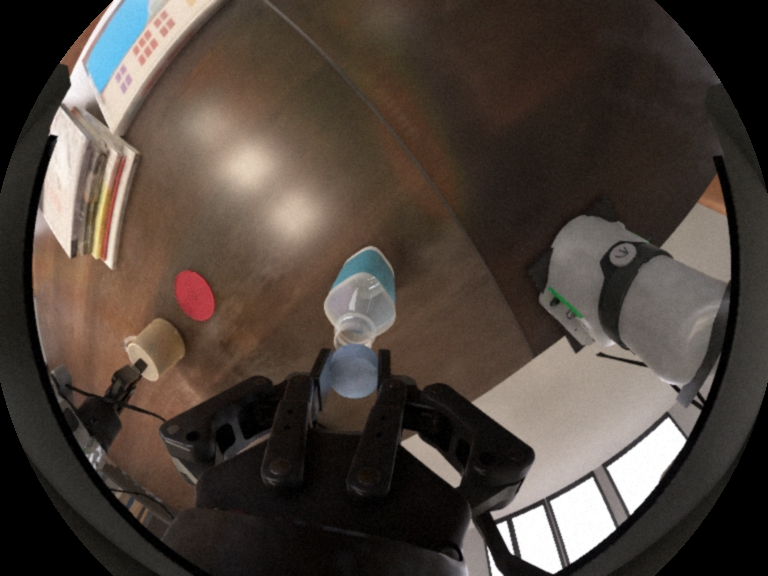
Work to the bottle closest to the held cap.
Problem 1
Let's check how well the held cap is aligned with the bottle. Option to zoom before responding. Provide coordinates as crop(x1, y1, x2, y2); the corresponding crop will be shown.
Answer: crop(310, 320, 410, 420)
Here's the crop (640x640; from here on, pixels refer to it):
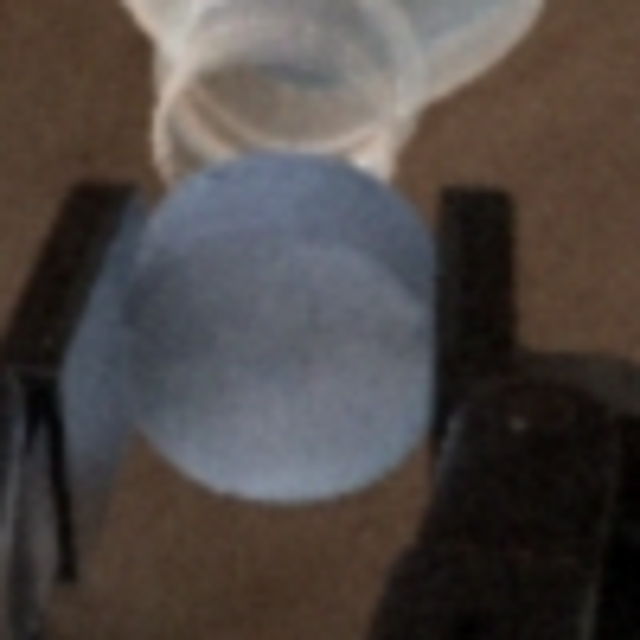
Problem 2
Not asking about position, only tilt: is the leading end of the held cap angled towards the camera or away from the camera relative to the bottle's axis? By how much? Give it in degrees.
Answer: Away, 12°
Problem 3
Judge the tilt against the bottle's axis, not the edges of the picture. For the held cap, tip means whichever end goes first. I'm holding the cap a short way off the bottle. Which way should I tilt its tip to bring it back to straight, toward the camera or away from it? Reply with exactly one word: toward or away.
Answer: toward
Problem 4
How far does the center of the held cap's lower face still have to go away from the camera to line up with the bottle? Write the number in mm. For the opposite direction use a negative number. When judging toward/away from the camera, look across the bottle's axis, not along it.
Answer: 1
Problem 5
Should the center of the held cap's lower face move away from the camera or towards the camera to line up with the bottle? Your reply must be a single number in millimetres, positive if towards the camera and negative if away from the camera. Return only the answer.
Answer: -1
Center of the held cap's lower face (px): (290, 291)
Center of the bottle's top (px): (271, 155)
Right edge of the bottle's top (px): (392, 179)
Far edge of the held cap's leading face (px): (263, 421)
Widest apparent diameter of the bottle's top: 244 px
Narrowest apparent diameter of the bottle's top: 195 px
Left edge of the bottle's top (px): (151, 129)
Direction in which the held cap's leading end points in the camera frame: [-0.02, -0.19, 0.98]
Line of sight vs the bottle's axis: 36°
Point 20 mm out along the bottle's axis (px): (247, 267)
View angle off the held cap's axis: 28°
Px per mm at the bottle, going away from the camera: 7.4
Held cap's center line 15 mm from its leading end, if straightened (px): (272, 394)
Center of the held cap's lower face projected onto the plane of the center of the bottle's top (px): (314, 153)
